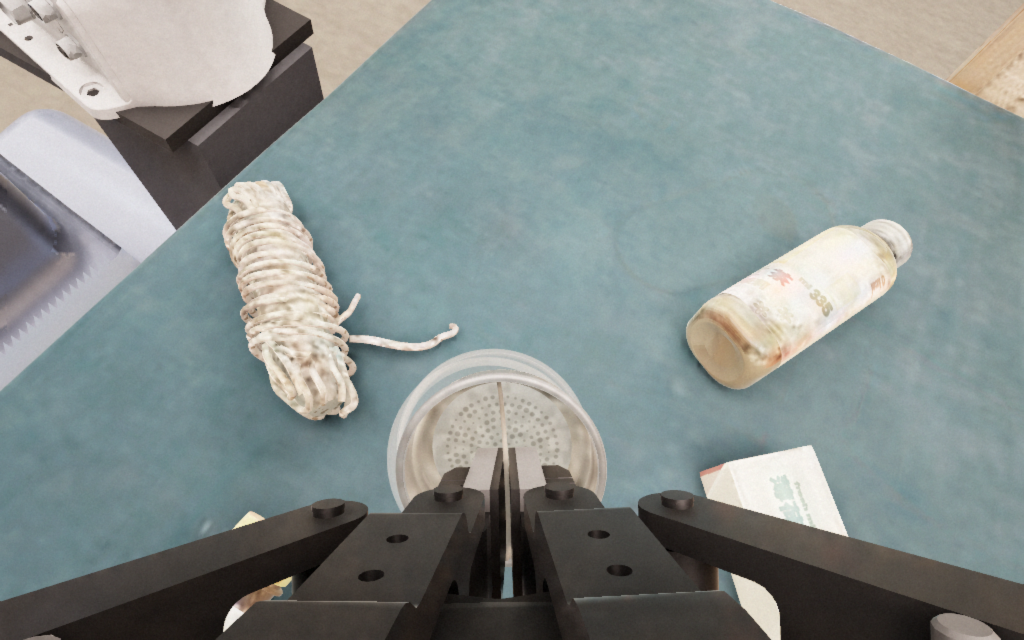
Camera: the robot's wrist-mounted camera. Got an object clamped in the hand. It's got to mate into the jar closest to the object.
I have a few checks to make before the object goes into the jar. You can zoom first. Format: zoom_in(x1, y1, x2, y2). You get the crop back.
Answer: zoom_in(360, 230, 770, 640)
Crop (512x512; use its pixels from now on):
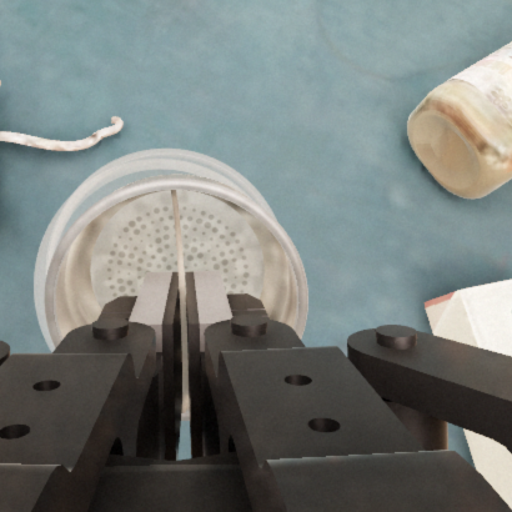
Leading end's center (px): (177,271)
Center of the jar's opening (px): (170,258)
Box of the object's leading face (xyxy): [78, 177, 276, 360]
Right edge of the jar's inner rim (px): (279,262)
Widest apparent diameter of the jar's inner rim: 223 px
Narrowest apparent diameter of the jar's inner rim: 214 px
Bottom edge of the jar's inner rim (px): (169,378)
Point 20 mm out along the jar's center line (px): (180,236)
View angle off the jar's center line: 15 degrees
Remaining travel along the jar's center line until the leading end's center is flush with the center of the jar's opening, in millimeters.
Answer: Hard to tell when looking along the axis: about 8 to 26 mm. A side view would help.
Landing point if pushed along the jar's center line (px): (170,285)
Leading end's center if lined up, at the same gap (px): (177,242)
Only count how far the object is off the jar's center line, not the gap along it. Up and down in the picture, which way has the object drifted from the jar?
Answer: Down
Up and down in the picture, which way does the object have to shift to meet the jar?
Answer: Up
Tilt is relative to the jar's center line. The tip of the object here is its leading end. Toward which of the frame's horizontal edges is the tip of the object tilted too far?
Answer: Toward the top edge
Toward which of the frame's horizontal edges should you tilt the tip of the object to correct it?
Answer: Toward the bottom edge
